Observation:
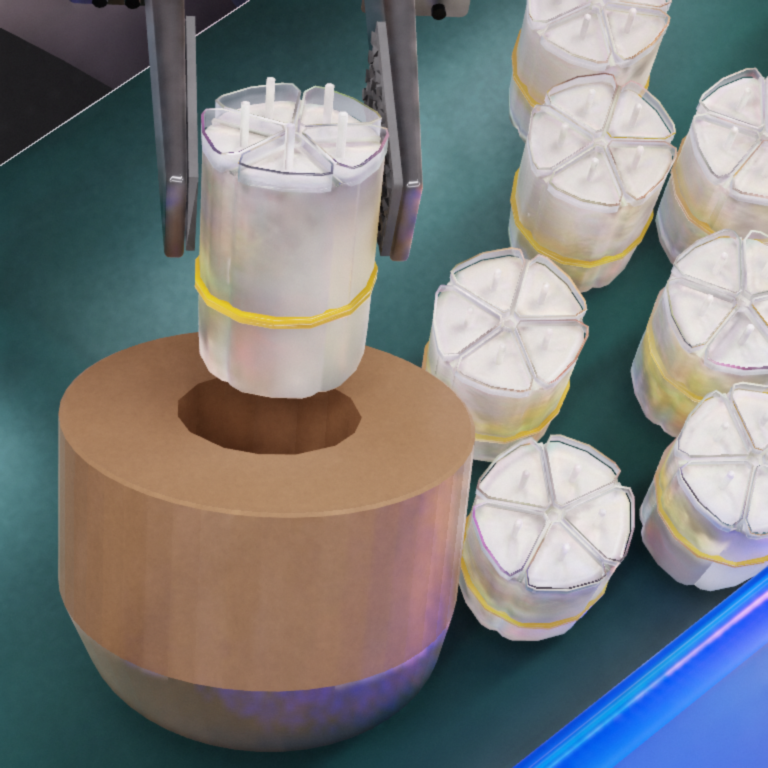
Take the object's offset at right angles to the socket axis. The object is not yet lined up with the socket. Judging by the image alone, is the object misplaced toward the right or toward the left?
Toward the right
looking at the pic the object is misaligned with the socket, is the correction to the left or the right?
to the left
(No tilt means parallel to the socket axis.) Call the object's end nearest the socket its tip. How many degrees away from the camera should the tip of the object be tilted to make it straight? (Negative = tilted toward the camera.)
-11.2°
